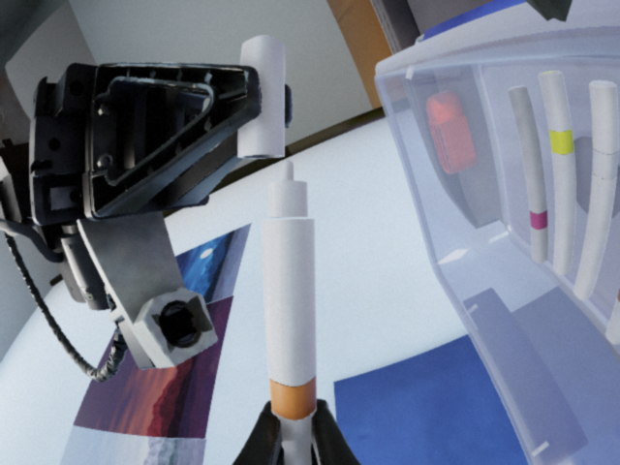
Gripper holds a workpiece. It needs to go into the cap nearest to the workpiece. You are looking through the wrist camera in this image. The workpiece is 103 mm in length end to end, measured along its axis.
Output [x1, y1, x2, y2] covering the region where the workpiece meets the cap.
[170, 110, 370, 310]
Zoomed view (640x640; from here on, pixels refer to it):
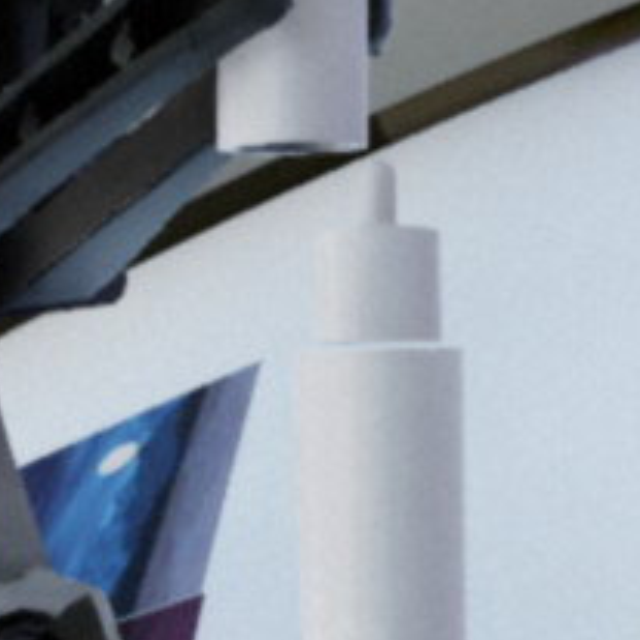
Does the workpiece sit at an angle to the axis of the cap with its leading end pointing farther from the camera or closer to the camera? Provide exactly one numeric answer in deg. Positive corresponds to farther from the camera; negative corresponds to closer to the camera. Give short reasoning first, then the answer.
Leading end at (377, 159)
30 mm back along its center line: (383, 524)
If it were straight, that would be at (383, 512)
The difference has a component of 15.4 px closer to the camera
At about 3.7 px/mm, that's 15.4 / 3.7 = 4.2 mm
Its back end leans asin(4.2 / 30) = 8° that way, so its leading end points farther from the camera
Final answer: +8
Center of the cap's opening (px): (293, 148)
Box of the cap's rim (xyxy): [233, 142, 352, 153]
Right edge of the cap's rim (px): (353, 147)
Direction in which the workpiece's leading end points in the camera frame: [-0.01, -1.00, -0.04]
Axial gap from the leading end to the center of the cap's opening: 1.8 mm
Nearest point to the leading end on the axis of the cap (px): (293, 167)
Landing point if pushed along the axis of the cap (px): (377, 137)
